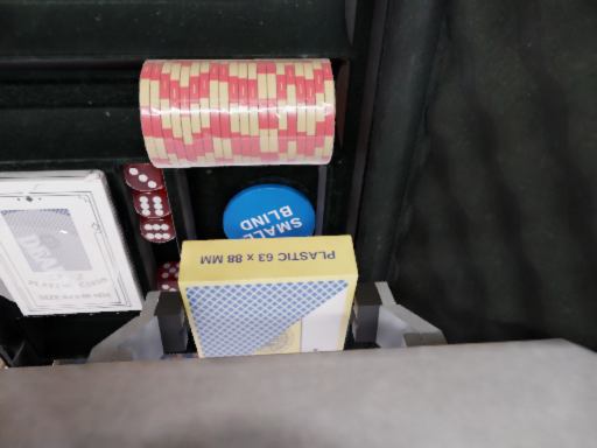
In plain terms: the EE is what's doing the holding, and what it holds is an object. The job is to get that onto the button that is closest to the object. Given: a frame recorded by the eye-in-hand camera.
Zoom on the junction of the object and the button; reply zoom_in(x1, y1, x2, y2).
zoom_in(110, 110, 410, 410)
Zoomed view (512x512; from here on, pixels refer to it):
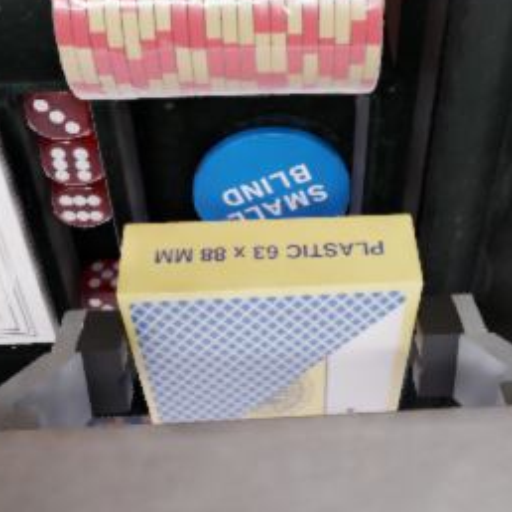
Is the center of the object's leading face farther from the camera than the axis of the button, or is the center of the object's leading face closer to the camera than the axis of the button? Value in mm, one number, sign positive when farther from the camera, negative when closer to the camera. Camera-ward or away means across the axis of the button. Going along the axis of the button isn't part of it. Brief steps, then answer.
Leading end at (273, 326), button at (272, 196)
Gap along the axis ≈ 47.3 mm
Pushed straight on, it lands at (269, 206)
Its miss has a component of 9.8 px farther from the camera
Scale that way ≈ 2.37 px/mm
Offset = 9.8 / 2.37 = 4.1 mm
Answer: 4.1
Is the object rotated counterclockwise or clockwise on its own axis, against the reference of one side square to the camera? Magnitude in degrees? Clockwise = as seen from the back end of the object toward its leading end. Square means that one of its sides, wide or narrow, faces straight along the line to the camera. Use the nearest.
0°
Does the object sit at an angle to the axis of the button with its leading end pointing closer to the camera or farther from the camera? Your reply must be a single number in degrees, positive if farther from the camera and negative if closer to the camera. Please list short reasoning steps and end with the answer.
Leading end at (273, 326)
10 mm back along its center line: (274, 359)
If it were straight, that would be at (274, 357)
The difference has a component of 2.3 px farther from the camera
At about 2.32 px/mm, that's 2.3 / 2.32 = 1.0 mm
Its back end leans asin(1.0 / 10) = 6° that way, so its leading end points closer to the camera
Answer: -6
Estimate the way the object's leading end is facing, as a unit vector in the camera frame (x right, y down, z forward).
[-0.07, -0.74, 0.67]
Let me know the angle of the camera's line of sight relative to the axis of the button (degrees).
42°
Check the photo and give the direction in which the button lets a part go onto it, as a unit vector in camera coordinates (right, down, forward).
[-0.07, -0.67, 0.74]
